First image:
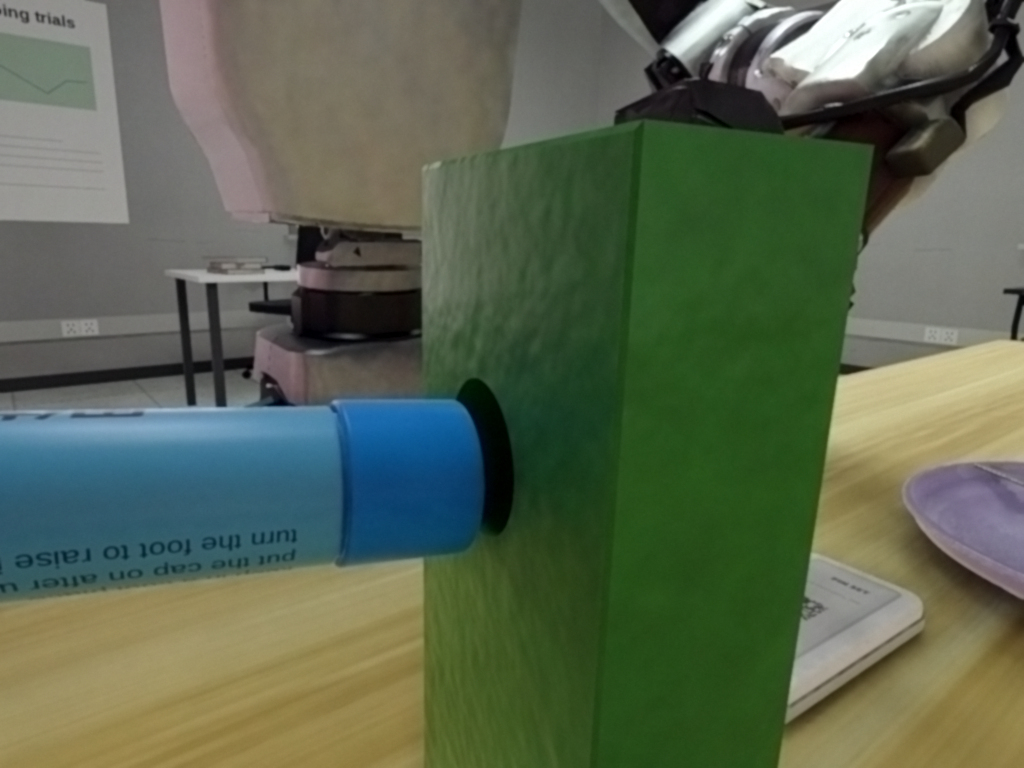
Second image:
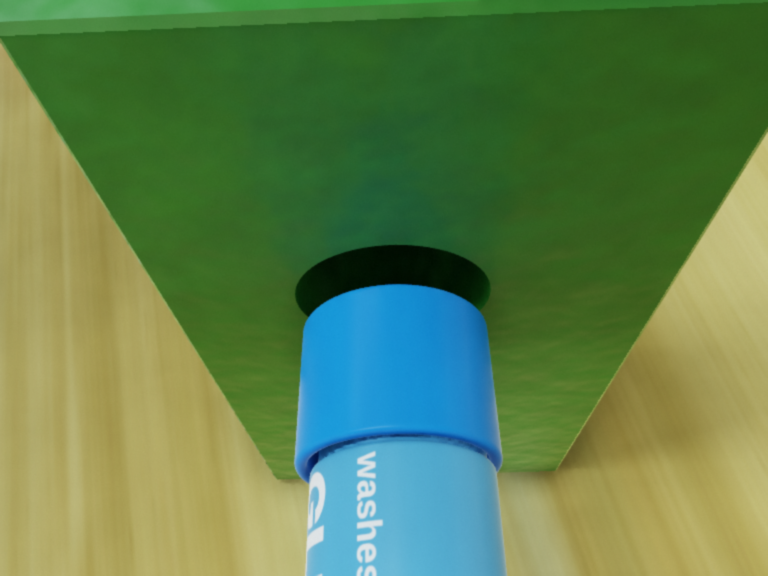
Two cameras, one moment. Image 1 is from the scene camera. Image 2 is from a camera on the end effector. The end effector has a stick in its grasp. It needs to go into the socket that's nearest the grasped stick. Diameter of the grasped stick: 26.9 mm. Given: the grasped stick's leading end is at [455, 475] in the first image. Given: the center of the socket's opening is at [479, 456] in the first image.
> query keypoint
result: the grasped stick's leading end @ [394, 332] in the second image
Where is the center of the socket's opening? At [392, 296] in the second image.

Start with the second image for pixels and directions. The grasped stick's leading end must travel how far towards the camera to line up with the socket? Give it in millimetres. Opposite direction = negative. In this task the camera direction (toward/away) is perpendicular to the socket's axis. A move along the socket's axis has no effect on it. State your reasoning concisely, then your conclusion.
The second image: leading end at [394, 332], socket at [392, 296]
The first image: leading end at [455, 475], socket at [479, 456]
Let g be the gap along the axis, d the offset away from the second image's camera, and s the offset to the right in the second image
s ≈ 0.1 mm
In the second image it looks 5.2 mm out along the axis: 0.88 g + 0.48 d = 5.2
In the first image it looks 2.6 mm across the axis (down is positive): 0.92 d + 0.38 s = 2.6
Solving: g = 4.4 mm, d = 2.8 mm
Final answer: 2.8
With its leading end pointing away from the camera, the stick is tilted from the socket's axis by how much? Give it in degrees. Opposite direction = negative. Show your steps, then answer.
If it were straight, the stick would be seen about 64° from end-on
It's seen about 60° from end-on
Its tail end leans 64 - 60 = 4° towards the camera, so its leading end points away from the camera
Final answer: 4
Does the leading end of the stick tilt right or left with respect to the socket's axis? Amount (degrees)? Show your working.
Leading end at [394, 332]
30 mm back along its center line: [400, 544]
If it were straight, that would be at [401, 548]
The difference has a component of 1.3 px left
At about 8.08 px/mm, that's 1.3 / 8.08 = 0.2 mm
Its tail end leans asin(0.2 / 30) = 0° that way
Final answer: 0 degrees
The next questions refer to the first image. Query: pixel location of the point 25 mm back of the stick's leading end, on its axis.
[305, 485]
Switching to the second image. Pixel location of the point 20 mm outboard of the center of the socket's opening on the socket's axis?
[397, 429]
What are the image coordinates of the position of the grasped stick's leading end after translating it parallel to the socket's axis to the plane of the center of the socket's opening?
[394, 305]
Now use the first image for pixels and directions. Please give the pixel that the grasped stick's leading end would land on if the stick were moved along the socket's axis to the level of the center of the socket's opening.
[479, 471]
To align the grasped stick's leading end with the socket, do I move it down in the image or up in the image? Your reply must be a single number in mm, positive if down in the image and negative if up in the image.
-2.6
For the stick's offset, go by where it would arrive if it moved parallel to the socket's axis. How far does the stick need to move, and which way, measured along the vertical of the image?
2.6 mm toward the top
